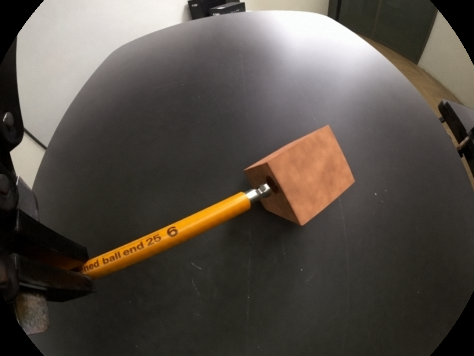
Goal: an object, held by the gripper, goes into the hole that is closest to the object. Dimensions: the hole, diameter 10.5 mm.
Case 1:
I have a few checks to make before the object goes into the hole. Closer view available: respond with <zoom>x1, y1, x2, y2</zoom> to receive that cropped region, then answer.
<zoom>200, 150, 300, 250</zoom>
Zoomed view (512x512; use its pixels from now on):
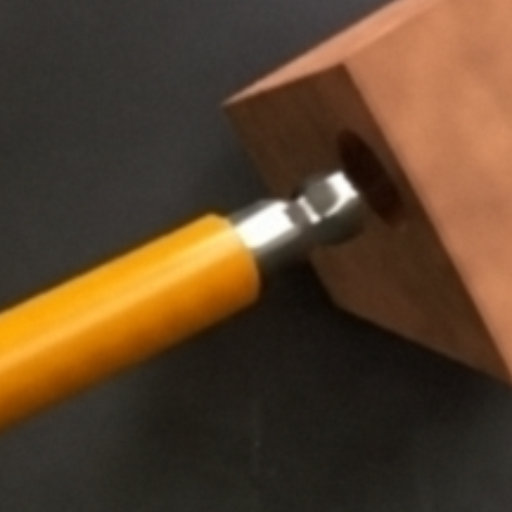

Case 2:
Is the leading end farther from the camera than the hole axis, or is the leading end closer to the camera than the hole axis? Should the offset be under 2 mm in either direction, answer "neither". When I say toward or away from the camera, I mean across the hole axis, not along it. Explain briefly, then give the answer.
Leading end at (351, 197), hole at (370, 179)
Gap along the axis ≈ 3.3 mm
Pushed straight in, it lands at (383, 176)
Its miss has a component of 12.5 px closer to the camera
Scale that way ≈ 3.45 px/mm
Offset = 12.5 / 3.45 = 3.6 mm
=> closer

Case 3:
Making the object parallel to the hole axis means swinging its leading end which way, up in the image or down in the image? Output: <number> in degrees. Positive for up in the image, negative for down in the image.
5

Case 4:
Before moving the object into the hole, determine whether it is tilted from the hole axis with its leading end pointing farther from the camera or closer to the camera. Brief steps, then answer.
If it were straight, the object would be seen about 75° from end-on
It's seen about 61° from end-on
Its tail end leans 75 - 61 = 14° closer to the camera, so its leading end points farther from the camera
=> farther
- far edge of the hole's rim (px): (357, 188)
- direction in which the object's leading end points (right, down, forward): [0.85, -0.37, 0.36]
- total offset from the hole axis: 3.6 mm
